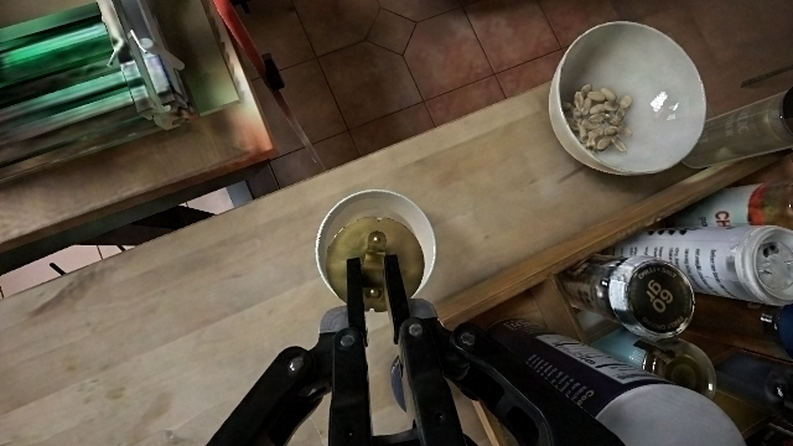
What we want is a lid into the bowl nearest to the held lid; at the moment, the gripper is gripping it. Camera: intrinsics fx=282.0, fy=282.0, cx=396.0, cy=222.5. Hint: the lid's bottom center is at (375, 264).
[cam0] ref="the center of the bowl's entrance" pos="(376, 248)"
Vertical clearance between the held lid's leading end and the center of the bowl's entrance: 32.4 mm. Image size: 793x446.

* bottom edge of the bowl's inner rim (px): (376, 307)
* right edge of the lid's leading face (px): (424, 265)
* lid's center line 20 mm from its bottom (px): (373, 274)
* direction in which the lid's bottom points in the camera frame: [-0.04, -0.11, 0.99]
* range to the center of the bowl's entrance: 20.6 cm
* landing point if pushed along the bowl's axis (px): (375, 262)

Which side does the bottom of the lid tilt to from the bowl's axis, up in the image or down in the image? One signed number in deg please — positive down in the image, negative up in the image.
-12

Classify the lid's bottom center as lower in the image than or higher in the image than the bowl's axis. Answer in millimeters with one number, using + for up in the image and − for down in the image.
-10

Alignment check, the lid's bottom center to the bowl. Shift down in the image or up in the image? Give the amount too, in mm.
10 mm up
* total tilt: 12 degrees
